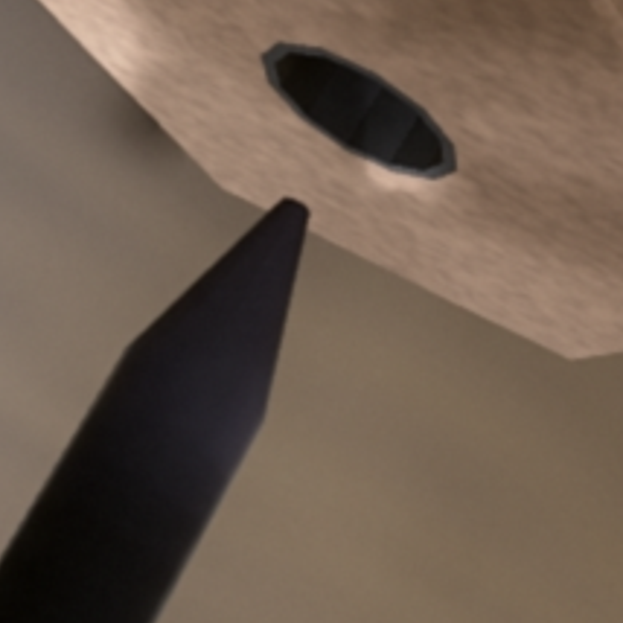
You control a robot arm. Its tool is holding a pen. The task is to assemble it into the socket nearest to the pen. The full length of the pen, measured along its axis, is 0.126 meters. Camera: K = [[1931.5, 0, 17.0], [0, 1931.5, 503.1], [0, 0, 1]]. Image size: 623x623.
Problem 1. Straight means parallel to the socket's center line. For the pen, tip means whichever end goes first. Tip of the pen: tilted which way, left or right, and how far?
3° to the left
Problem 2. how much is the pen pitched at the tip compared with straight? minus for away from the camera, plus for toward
-8°
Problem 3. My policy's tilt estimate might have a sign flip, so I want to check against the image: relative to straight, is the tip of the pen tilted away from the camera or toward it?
The tip is tilted away from the camera.
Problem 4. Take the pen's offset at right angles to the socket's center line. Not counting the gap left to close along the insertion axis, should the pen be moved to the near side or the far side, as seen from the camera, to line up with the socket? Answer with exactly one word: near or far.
near
